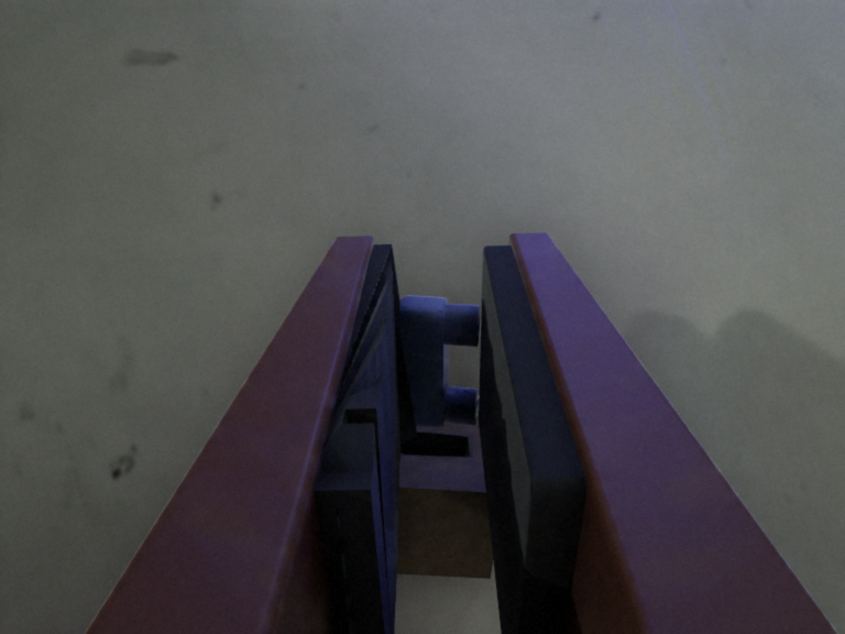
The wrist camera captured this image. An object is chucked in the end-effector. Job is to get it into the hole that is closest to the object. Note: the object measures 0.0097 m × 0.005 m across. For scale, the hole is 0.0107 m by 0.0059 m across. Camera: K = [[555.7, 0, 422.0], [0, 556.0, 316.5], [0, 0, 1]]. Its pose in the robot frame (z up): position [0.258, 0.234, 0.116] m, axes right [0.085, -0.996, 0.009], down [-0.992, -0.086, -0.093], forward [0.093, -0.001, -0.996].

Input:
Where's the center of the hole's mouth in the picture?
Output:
(434, 444)
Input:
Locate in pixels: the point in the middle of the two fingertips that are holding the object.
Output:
(442, 340)
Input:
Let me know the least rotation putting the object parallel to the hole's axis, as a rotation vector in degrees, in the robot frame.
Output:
[3, 11, -5]
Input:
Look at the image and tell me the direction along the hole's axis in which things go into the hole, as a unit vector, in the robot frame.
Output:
[-0.89, 0.00, -0.45]
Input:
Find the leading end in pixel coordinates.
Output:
(439, 420)
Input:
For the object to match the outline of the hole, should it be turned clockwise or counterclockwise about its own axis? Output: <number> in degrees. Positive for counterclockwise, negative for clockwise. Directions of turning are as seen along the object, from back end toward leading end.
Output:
+10
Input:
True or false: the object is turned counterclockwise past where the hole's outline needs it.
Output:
False
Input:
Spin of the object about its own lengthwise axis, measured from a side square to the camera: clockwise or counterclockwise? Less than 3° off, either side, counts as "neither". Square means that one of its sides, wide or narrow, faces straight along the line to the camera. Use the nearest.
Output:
clockwise
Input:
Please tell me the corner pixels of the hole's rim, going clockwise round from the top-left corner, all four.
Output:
(399, 431), (467, 435), (471, 458), (398, 453)
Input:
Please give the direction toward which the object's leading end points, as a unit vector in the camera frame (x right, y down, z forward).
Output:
[0.03, 0.84, 0.54]
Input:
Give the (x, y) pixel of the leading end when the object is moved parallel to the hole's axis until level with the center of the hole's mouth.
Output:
(433, 475)
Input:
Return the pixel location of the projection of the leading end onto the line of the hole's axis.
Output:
(439, 392)
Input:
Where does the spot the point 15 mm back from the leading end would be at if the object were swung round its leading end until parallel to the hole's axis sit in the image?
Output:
(451, 316)
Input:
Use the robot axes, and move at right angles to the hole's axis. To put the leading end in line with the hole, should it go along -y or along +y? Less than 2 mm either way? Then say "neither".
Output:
neither
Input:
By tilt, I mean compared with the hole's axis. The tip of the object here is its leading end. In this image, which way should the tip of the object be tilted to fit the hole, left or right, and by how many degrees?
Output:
Left, 5 degrees
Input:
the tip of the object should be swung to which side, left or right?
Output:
left
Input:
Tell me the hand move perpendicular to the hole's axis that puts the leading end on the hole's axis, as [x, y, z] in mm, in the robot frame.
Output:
[3.4, 0.0, -6.8]
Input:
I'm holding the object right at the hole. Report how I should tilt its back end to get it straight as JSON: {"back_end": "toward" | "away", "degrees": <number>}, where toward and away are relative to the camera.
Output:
{"back_end": "away", "degrees": 12}
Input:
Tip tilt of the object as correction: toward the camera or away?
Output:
As correction, the tip should be tilted 12° toward the camera.
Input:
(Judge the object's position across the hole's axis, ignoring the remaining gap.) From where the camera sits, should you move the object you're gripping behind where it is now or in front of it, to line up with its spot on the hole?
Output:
Behind
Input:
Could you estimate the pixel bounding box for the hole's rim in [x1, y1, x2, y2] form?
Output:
[398, 431, 471, 458]
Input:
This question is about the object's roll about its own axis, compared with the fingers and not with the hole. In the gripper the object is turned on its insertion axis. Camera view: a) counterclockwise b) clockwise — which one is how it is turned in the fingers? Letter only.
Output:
b
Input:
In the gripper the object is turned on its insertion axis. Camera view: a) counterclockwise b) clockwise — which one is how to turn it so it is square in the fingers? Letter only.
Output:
a
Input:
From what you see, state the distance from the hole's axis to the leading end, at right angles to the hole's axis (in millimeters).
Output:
7.6 mm
